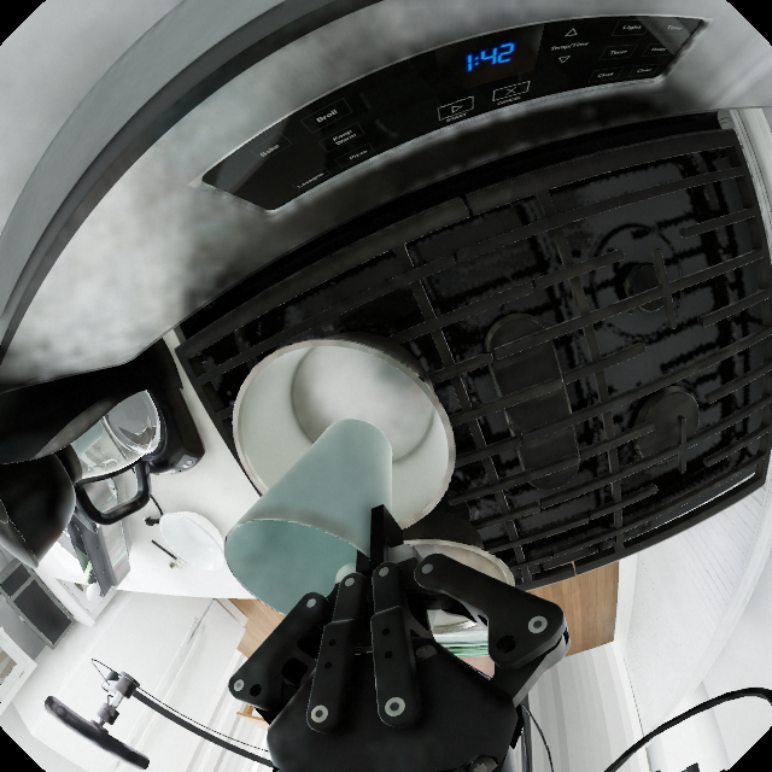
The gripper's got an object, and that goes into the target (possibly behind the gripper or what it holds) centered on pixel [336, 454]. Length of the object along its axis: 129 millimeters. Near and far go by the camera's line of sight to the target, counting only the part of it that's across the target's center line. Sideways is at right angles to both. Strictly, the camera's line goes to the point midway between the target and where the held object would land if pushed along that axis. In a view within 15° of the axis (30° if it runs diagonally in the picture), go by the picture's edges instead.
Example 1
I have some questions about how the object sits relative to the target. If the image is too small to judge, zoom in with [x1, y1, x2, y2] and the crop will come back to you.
[110, 220, 580, 690]
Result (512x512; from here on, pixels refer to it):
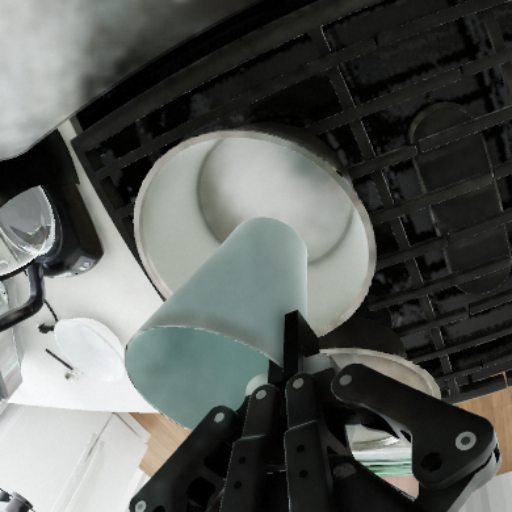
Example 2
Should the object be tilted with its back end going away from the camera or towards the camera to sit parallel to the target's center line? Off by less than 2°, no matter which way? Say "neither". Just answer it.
neither
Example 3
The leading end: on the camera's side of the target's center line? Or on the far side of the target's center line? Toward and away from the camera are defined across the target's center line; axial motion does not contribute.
Camera's side
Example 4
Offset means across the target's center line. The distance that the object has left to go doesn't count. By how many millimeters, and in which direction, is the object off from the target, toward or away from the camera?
15 mm toward the camera
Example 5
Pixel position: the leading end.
[268, 250]
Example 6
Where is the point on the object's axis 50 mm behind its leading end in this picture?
[251, 292]
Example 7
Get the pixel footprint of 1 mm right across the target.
1.4
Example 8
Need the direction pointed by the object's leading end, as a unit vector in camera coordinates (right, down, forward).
[0.14, -0.37, 0.92]
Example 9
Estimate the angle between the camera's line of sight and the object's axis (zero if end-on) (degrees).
34.3°
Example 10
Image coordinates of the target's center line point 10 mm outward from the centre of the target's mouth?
[242, 262]
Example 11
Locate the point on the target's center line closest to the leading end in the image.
[245, 257]
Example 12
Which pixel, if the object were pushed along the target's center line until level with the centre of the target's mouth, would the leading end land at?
[269, 247]
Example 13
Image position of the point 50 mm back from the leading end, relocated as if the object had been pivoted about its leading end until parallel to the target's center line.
[250, 291]
